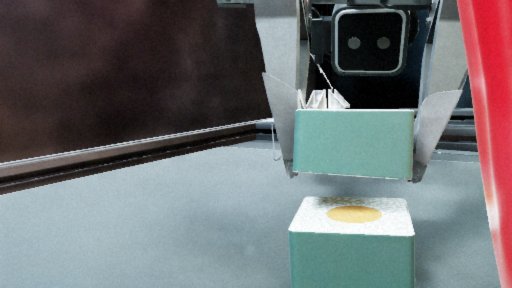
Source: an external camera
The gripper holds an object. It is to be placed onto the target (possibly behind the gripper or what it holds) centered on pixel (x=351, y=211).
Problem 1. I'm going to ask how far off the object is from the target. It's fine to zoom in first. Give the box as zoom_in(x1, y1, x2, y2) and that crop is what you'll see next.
zoom_in(290, 50, 510, 270)
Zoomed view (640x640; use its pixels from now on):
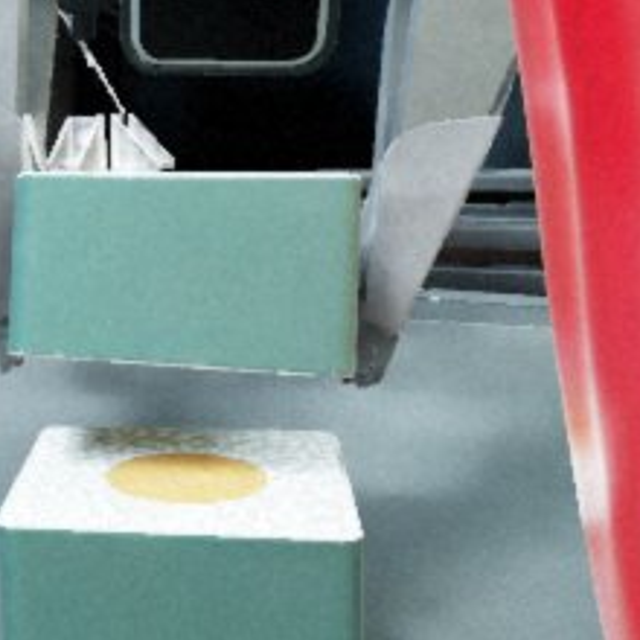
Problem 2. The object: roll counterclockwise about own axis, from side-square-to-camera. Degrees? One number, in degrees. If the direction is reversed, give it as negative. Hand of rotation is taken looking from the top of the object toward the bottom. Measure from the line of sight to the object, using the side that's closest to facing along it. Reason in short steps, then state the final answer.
Across its bottom, its midline runs from (26, 351) to (338, 372)
Square to the camera, that would run from (26, 351) to (337, 372)
So it's rolled about 1° clockwise
Answer: -1
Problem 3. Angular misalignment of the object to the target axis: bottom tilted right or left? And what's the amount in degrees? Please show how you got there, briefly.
Bottom at (177, 361)
20 mm back along its center line: (186, 199)
If it were straight, that would be at (173, 199)
The difference has a component of 13.5 px right
At about 8.42 px/mm, that's 13.5 / 8.42 = 1.6 mm
Its top leans asin(1.6 / 20) = 5° that way, so its bottom points left
Answer: Left, 5 degrees
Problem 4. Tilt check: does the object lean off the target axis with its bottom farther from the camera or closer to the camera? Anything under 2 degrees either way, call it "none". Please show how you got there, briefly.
If it were straight, the object would be seen about 77° from end-on
It's seen about 88° from end-on
Its top leans 88 - 77 = 11° farther from the camera, so its bottom points closer to the camera
Answer: Closer
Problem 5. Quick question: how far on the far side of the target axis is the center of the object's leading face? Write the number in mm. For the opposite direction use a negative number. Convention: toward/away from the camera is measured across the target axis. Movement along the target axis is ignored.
12.5
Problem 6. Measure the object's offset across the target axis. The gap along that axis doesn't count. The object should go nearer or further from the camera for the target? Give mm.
Nearer, 12.5 mm.
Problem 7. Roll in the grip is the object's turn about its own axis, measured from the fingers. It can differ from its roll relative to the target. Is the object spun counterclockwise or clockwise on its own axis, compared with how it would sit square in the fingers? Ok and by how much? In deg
0 degrees
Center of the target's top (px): (179, 470)
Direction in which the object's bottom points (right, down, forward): [-0.06, 1.00, -0.02]
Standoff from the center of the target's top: 9.9 mm
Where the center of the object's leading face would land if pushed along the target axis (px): (179, 439)
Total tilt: 12 degrees
